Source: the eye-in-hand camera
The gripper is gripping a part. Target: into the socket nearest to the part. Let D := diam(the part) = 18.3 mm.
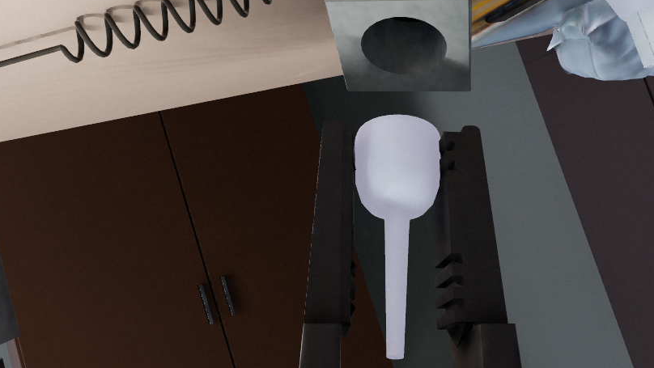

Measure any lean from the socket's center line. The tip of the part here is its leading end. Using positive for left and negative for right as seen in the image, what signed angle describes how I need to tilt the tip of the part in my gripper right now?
-3.9°
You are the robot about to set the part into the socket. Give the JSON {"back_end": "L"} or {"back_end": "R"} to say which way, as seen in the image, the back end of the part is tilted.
{"back_end": "R"}
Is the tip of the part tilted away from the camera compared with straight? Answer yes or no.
no
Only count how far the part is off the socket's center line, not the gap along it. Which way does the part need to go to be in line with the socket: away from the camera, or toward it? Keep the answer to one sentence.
It needs to go toward the camera.
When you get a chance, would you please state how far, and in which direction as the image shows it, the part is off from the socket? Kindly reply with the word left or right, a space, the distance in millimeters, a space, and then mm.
right 0.6 mm
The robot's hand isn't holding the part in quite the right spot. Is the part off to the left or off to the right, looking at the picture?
It's off to the right.
